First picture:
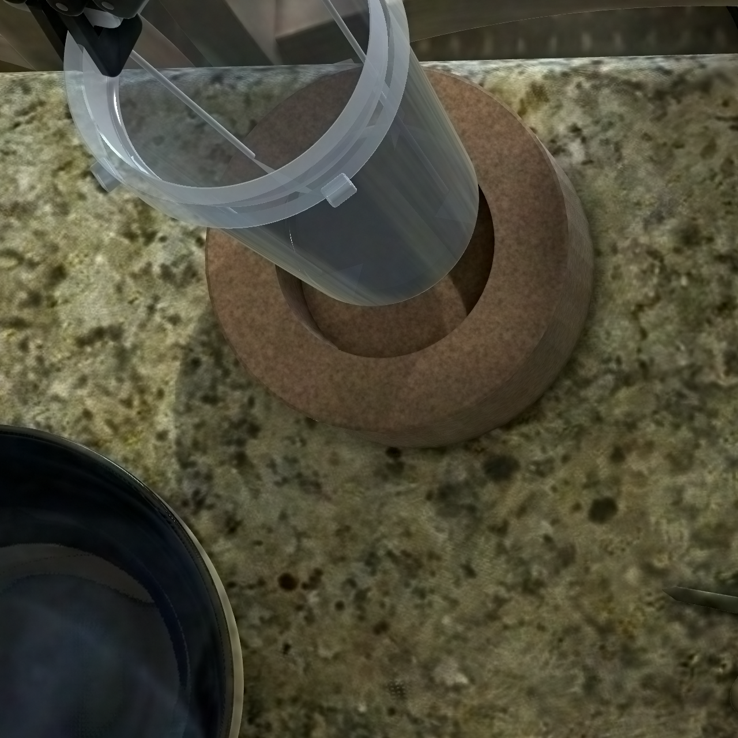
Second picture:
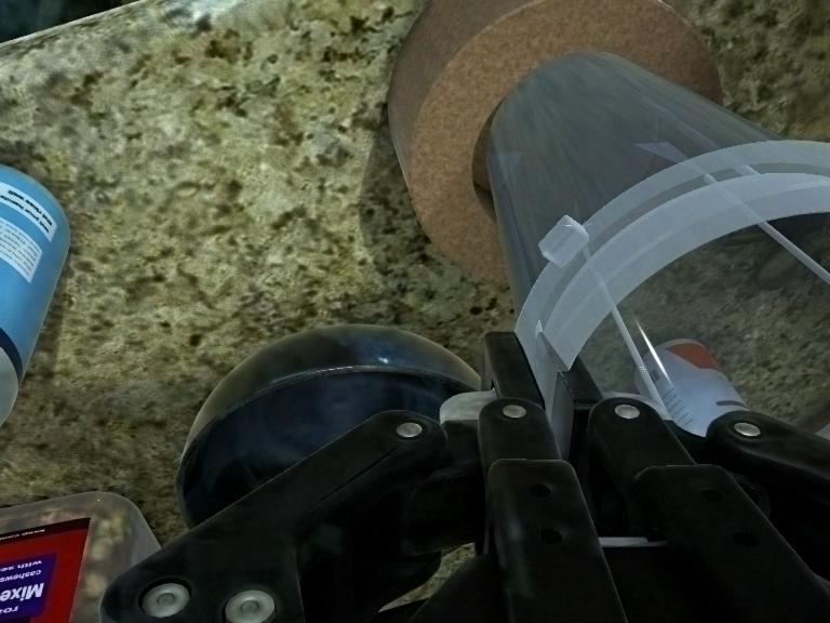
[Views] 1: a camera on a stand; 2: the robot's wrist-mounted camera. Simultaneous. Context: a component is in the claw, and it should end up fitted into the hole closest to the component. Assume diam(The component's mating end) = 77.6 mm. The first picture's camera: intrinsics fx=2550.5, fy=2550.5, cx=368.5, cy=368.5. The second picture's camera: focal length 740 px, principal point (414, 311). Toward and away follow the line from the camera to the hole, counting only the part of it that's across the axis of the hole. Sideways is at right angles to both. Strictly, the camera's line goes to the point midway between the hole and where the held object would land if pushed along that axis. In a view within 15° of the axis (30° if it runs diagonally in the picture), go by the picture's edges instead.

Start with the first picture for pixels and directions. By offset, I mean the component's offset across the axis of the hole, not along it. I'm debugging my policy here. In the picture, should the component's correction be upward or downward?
Downward
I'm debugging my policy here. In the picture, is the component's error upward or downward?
Upward
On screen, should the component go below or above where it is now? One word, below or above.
below
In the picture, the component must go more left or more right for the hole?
More left
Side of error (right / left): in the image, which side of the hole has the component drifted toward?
Right
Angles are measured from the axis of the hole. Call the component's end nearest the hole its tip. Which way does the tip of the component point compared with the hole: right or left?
Right
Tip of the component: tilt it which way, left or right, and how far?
4° to the left
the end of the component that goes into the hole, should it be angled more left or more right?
left
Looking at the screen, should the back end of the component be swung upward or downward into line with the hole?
downward
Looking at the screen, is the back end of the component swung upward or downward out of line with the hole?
upward
